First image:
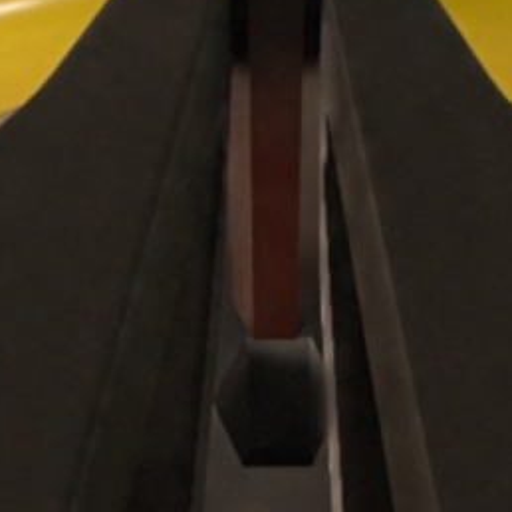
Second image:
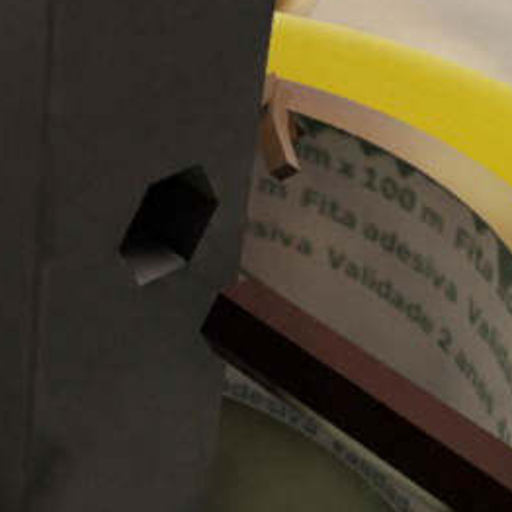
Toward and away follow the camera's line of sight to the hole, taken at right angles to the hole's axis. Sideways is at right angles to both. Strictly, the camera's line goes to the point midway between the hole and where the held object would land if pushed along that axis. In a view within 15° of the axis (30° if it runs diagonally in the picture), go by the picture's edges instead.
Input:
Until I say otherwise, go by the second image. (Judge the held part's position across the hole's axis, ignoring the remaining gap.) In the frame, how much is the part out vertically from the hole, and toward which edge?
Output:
3 mm, toward the bottom edge
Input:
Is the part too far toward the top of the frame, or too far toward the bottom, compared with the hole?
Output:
Too far toward the bottom
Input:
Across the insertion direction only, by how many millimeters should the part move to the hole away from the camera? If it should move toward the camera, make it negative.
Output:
-4 mm
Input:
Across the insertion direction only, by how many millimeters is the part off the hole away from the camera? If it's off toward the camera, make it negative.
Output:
+4 mm
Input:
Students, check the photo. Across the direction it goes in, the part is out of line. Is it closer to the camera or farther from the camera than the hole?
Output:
Farther
